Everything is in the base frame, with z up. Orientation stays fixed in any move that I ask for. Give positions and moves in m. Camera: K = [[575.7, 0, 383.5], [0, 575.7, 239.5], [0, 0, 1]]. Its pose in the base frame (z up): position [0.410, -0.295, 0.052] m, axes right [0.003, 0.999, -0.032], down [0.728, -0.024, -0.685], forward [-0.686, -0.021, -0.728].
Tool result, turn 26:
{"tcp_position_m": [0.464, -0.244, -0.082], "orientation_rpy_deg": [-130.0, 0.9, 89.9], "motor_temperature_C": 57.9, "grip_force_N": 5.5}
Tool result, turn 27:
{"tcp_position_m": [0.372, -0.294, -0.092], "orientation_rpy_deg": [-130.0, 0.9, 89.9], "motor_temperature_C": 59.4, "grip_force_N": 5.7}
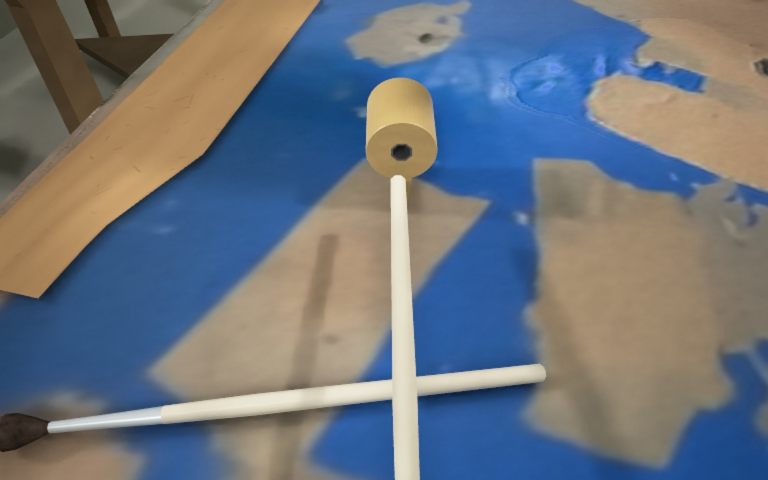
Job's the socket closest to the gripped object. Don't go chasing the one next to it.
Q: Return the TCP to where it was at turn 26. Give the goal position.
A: [0.464, -0.244, -0.082]
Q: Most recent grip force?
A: 5.7 N
